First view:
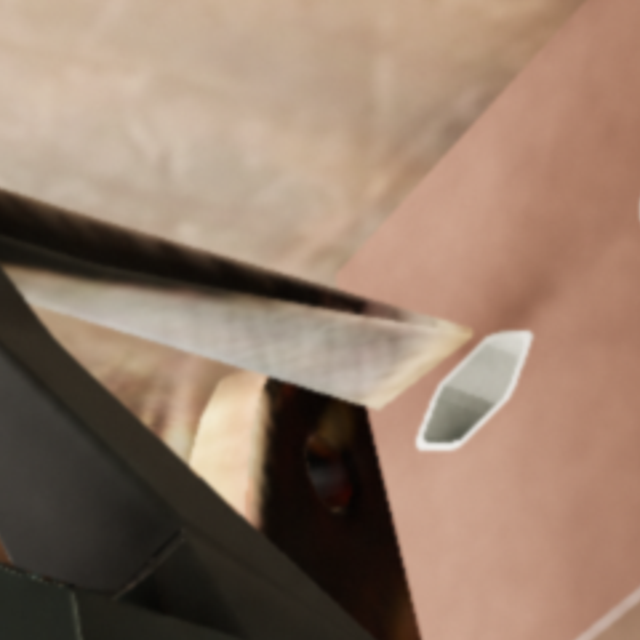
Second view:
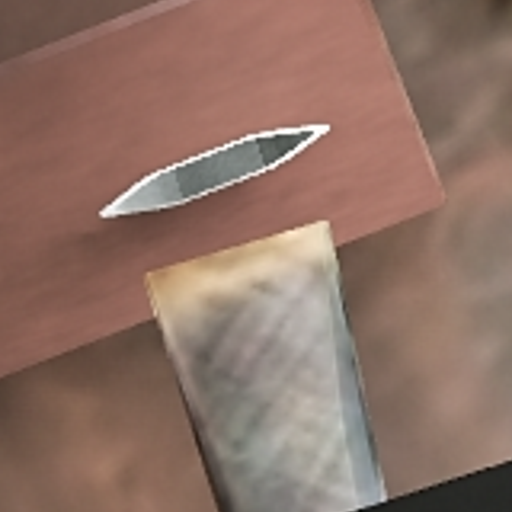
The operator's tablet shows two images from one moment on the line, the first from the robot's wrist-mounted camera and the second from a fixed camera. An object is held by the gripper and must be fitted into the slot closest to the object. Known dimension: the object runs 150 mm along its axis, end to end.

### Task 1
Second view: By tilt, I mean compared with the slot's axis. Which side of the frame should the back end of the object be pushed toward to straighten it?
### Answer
Right
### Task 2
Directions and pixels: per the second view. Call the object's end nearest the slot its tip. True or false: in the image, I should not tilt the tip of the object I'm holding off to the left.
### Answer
False
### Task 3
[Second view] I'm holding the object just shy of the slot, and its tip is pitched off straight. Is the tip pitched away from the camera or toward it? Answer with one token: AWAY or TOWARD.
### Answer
AWAY
